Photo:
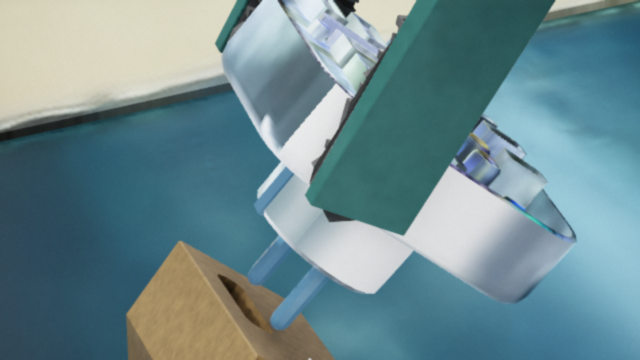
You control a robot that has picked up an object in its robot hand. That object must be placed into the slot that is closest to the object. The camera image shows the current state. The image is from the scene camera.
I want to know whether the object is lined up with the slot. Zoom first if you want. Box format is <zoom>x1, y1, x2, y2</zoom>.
<zoom>170, 130, 400, 360</zoom>
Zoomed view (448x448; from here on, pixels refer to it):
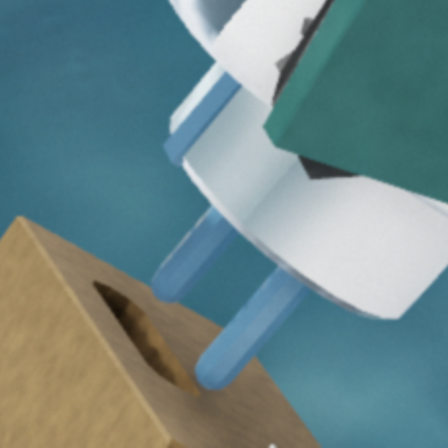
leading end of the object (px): (180, 339)
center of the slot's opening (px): (145, 337)
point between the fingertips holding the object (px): (267, 4)
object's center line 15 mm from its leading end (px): (260, 247)
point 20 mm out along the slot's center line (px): (241, 205)
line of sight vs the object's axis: 74°
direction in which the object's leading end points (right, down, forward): [-0.63, 0.74, 0.22]
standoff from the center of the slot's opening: 0.39 cm
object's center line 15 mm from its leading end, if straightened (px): (254, 239)
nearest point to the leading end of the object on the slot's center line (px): (164, 311)
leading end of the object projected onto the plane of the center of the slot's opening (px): (162, 365)

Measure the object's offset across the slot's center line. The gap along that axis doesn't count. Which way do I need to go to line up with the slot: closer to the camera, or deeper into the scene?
Deeper into the scene.

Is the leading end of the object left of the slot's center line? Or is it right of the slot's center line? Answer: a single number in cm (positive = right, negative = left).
0.36

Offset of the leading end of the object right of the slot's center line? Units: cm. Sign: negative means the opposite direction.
0.36

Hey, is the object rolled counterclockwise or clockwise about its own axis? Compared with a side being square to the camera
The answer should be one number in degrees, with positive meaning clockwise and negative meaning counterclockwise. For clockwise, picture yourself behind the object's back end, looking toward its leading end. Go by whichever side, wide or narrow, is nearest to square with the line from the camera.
-34

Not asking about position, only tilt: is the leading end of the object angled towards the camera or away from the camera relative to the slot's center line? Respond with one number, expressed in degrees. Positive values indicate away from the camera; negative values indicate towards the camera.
4

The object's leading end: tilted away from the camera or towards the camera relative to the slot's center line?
away
